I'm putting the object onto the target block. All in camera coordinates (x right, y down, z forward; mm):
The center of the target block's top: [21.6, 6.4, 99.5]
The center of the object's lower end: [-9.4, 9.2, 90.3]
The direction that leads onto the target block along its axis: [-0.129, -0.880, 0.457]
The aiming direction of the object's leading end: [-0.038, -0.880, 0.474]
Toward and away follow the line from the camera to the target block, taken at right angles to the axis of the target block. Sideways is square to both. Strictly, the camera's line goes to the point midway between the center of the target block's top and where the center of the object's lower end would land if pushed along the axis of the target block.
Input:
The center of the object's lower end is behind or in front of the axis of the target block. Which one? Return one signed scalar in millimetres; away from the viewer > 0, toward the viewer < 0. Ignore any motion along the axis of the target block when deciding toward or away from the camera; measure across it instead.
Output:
-10.7
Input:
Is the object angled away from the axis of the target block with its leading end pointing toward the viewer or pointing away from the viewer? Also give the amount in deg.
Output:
2 degrees away
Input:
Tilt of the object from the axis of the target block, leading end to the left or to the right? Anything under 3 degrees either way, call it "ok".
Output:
Right
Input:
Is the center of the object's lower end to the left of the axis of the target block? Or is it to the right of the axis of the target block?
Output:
Left
